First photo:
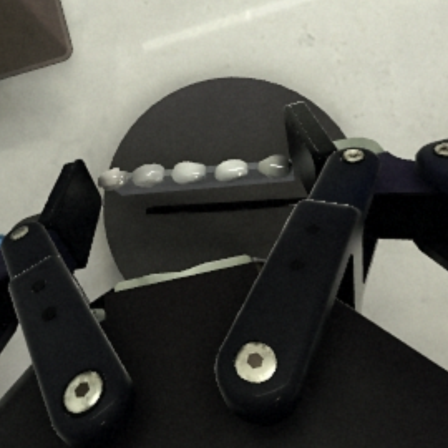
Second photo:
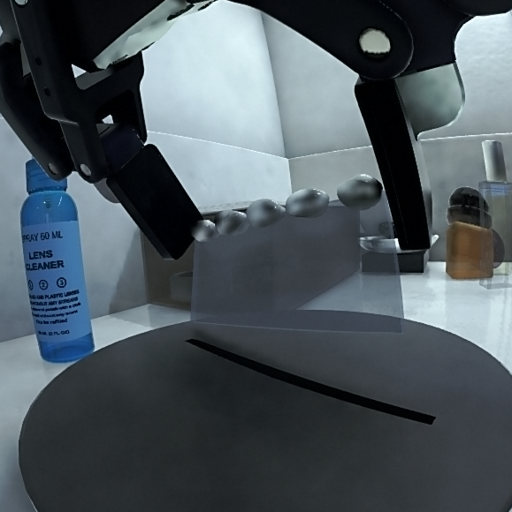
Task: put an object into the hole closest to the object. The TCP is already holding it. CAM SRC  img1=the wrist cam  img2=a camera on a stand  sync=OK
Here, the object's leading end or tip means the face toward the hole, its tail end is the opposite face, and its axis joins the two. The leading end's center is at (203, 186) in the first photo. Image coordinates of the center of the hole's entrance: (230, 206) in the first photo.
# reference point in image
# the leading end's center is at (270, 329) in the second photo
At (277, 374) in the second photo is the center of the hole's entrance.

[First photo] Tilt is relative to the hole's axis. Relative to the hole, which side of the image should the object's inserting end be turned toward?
Left
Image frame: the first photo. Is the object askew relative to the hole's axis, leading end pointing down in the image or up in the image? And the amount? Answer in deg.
7 degrees down
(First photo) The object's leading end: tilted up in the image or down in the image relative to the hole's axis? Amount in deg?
7 degrees down
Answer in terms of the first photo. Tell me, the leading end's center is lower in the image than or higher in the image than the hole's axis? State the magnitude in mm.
9.0 mm higher
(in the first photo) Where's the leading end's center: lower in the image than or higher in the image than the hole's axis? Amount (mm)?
9.0 mm higher
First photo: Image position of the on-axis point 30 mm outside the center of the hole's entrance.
(231, 208)
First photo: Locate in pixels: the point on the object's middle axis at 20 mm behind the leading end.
(193, 178)
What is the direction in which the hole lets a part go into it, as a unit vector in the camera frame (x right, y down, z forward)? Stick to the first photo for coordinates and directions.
[0.11, 0.04, 0.99]
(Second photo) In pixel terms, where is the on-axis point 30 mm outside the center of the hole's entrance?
(272, 248)
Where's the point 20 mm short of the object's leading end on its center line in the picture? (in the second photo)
(266, 256)
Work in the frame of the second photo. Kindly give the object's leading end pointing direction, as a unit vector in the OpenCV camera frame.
[0.05, 1.00, -0.08]
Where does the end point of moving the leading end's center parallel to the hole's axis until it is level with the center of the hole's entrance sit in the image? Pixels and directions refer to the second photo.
(271, 351)
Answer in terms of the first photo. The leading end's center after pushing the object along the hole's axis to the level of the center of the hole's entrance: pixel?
(204, 186)
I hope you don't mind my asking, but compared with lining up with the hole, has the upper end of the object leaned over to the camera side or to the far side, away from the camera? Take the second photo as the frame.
Far side
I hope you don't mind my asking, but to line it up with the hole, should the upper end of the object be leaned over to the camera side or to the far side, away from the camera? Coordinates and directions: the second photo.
Camera side
